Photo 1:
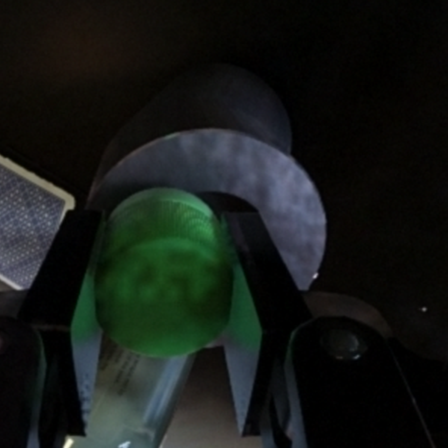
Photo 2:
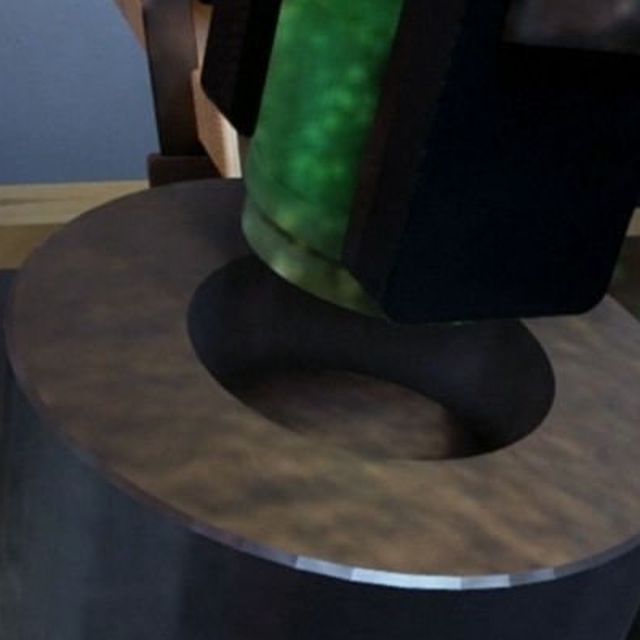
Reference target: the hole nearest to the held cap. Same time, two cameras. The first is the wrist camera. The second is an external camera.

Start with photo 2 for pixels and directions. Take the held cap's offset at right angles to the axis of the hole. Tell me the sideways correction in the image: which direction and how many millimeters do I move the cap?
Right, 1 mm
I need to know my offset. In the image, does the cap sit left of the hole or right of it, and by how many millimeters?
Left of it, 1 mm
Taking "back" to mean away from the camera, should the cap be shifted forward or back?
forward
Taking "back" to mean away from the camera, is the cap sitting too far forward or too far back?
too far back
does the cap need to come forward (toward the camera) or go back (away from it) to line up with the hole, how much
forward, 11 mm
